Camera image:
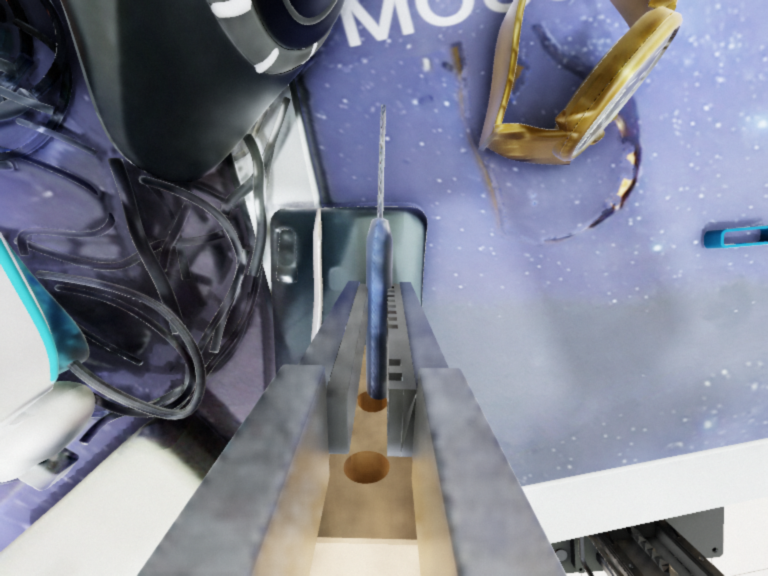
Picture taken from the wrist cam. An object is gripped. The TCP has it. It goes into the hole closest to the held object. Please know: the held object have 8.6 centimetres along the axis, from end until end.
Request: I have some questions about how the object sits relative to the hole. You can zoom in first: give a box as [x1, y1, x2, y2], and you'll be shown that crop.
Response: [270, 240, 490, 460]
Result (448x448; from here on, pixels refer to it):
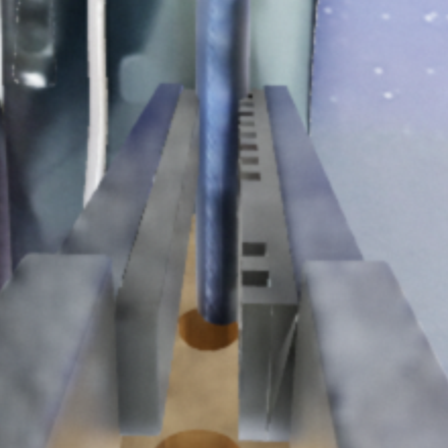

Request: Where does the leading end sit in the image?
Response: [221, 307]

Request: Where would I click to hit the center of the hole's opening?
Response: [209, 327]

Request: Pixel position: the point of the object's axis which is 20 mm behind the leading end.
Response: [222, 187]

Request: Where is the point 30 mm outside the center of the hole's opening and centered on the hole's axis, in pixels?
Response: [212, 131]

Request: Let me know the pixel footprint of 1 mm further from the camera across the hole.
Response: 3.2

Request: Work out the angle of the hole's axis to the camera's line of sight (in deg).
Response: 63

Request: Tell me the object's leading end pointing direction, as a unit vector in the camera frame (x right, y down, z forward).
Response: [-0.01, 0.99, 0.17]

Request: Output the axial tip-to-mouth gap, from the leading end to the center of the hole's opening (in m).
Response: 0.0008

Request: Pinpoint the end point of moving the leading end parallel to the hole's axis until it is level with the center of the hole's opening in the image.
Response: [221, 313]

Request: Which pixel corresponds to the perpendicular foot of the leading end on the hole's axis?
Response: [210, 321]

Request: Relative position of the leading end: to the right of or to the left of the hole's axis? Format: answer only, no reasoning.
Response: Right

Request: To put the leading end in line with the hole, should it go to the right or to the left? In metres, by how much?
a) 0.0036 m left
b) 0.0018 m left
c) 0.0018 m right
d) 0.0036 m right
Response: b

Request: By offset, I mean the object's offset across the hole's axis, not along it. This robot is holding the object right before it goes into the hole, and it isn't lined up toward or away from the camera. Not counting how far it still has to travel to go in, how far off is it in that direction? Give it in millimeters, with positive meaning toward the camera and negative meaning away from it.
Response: -4.7 mm

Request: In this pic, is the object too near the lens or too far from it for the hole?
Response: Too far

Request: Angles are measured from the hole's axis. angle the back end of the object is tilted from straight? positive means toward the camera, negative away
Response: +4°

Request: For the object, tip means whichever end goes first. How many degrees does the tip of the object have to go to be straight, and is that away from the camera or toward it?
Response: 4°, toward the camera
